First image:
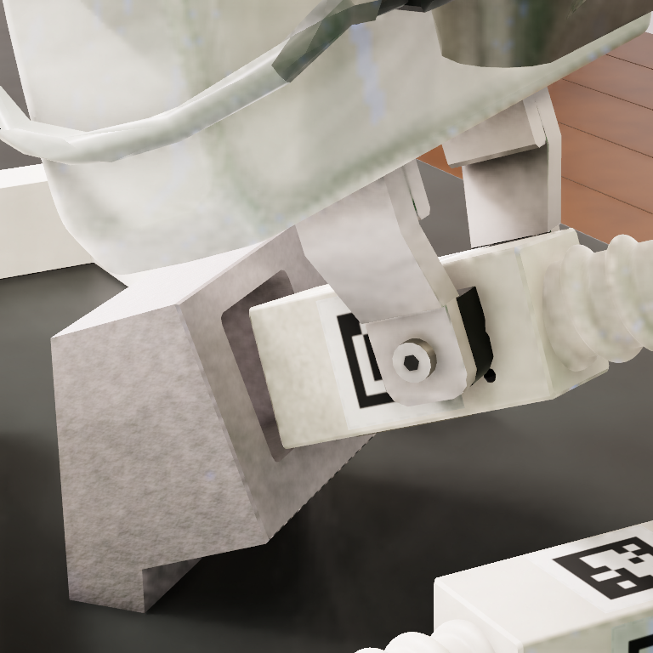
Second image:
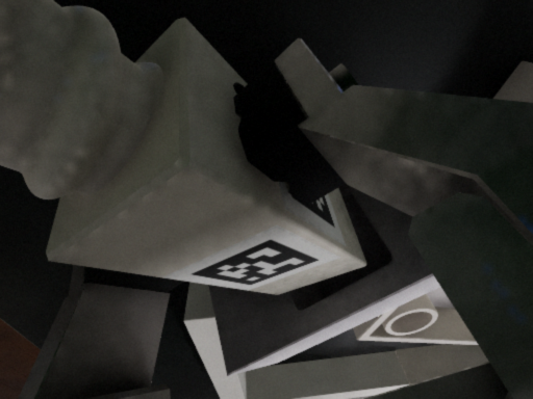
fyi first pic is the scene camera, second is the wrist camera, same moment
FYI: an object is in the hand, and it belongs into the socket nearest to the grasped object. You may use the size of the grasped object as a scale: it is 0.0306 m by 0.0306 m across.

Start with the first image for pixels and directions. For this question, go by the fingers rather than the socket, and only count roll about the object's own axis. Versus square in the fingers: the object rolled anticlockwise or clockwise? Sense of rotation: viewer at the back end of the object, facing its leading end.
Clockwise

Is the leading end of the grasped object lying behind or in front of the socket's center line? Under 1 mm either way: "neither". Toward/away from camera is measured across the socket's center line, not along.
Behind

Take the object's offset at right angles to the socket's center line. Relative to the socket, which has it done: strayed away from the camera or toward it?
away

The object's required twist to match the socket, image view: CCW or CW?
CCW

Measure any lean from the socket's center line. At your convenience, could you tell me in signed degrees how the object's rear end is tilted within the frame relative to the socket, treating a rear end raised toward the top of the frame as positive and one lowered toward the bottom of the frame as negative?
-2°

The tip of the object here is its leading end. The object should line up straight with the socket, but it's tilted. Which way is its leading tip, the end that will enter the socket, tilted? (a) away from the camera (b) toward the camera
a

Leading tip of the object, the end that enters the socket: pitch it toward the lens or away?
Toward the lens
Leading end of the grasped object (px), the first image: (299,366)
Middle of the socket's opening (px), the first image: (280,363)
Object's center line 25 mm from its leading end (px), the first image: (401,344)
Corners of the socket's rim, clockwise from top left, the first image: (218,315), (284,267), (337,408), (275,465)
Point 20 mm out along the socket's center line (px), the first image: (362,343)
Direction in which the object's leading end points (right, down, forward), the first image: [-0.84, 0.19, 0.51]
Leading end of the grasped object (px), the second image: (306,235)
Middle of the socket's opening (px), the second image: (318,239)
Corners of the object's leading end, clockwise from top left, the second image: (261,213), (335,177), (368,265), (276,295)
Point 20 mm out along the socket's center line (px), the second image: (284,225)
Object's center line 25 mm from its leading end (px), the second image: (261,211)
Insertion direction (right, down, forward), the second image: [0.60, 0.30, 0.74]
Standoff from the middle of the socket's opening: 3 mm
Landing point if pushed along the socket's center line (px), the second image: (311,237)
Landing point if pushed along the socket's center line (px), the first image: (287,369)
